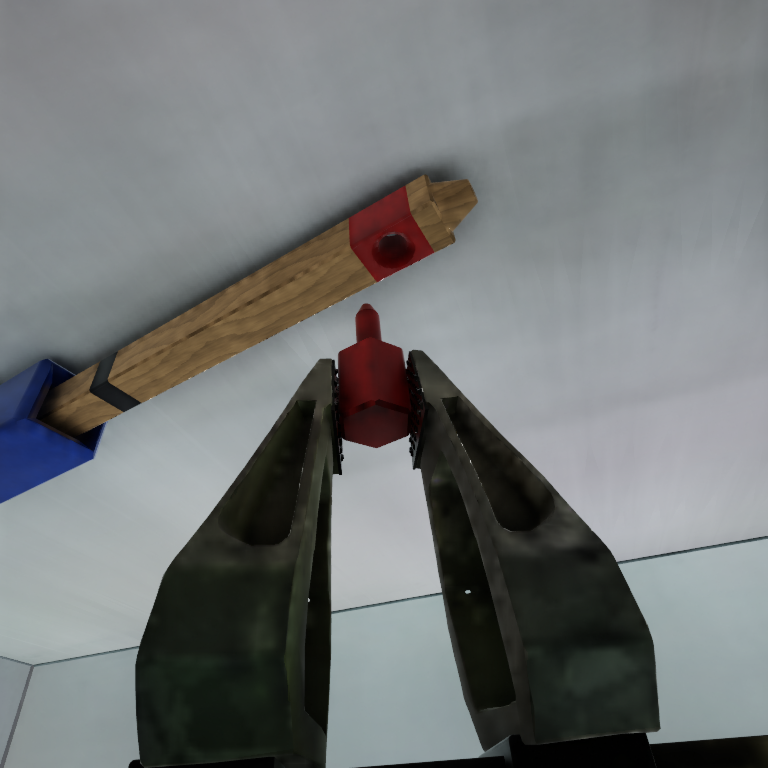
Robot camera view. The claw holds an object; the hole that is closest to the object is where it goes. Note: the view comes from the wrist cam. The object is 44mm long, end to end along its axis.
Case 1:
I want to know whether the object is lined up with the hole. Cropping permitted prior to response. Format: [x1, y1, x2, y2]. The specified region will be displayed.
[230, 210, 450, 430]
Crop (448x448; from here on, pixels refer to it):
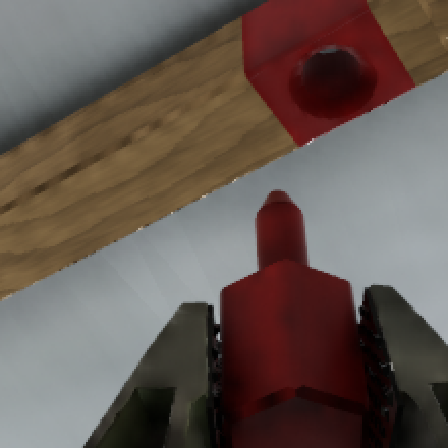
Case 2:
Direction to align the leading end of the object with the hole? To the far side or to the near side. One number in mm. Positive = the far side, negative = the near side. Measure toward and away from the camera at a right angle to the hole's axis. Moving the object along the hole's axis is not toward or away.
-10
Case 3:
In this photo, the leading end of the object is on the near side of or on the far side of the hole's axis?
far side
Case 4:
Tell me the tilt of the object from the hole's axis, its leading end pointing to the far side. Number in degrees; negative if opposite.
+1
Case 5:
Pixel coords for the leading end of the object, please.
(277, 197)
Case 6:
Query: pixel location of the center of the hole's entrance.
(332, 82)
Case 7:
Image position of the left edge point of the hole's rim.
(292, 86)
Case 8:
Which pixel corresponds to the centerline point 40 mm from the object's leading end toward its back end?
(295, 416)
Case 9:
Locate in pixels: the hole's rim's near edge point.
(330, 47)
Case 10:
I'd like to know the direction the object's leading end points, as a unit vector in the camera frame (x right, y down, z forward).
[-0.07, -0.75, 0.66]
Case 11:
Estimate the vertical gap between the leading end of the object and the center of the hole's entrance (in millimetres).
12 mm
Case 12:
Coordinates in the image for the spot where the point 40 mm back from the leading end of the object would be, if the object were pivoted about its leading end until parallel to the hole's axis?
(293, 419)
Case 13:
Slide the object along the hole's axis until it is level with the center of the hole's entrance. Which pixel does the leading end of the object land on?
(274, 145)
